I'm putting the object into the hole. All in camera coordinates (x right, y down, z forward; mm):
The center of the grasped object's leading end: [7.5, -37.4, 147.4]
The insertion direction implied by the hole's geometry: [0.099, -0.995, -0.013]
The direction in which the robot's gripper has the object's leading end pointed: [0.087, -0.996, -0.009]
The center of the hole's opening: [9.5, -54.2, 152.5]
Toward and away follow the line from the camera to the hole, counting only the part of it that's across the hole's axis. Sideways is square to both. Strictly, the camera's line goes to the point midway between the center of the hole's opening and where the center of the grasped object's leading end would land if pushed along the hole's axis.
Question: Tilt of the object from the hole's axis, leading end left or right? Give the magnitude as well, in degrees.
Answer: 1° left
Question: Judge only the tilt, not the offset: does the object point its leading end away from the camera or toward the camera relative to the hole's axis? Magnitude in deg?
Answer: 0°
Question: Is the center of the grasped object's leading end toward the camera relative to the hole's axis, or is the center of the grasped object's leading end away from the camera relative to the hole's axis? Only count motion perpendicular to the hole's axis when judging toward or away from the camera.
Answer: toward
